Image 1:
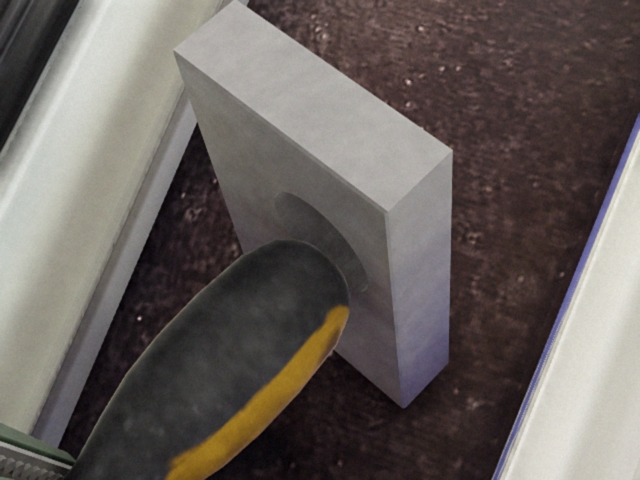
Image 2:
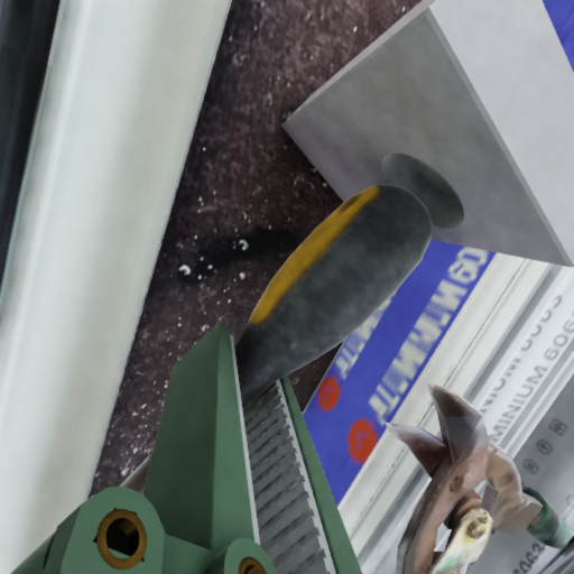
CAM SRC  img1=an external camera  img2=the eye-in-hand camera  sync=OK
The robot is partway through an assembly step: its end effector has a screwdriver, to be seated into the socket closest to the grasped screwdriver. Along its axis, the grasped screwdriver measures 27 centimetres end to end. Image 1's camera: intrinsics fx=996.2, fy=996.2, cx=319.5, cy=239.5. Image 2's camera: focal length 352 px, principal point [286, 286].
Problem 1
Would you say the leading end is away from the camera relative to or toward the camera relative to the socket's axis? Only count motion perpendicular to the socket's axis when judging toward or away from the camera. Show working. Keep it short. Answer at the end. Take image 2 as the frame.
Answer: Image 2: leading end at [412, 199], socket at [419, 192]
Image 1: leading end at [327, 260], socket at [320, 242]
Let g be the gap along the axis, d the offset away from image 2's camera, and s the offset downward in image 2
s ≈ 0.0 mm
In image 2 it looks 2.9 mm out along the axis: 0.91 g + 0.41 d = 2.9
In image 1 it looks 4.2 mm across the axis (down is positive): 0.77 d + 0.64 s = 4.2
Solving: g = 0.7 mm, d = 5.5 mm
Answer: Away

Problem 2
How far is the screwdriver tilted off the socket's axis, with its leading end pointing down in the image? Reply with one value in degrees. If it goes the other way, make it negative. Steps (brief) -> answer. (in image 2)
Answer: Leading end at [412, 199]
50 mm back along its center line: [304, 312]
If it were straight, that would be at [302, 310]
The difference has a component of 3.5 px down in the image
At about 3.1 px/mm, that's 3.5 / 3.1 = 1.1 mm
Its rear end leans asin(1.1 / 50) = 1° that way, so its leading end points up in the image
Answer: -1

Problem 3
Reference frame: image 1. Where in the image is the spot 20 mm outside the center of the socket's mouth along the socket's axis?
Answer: [258, 300]

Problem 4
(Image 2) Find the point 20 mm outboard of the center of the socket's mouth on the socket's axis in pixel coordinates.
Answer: [373, 239]

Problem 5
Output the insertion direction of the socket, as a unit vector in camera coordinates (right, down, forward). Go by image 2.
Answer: [0.71, -0.71, -0.01]

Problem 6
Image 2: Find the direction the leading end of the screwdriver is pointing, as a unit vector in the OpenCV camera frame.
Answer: [0.69, -0.72, -0.05]

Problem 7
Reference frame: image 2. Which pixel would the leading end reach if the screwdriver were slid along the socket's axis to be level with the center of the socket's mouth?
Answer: [414, 198]

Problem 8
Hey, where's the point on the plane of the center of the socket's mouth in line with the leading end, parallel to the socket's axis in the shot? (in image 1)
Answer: [329, 258]
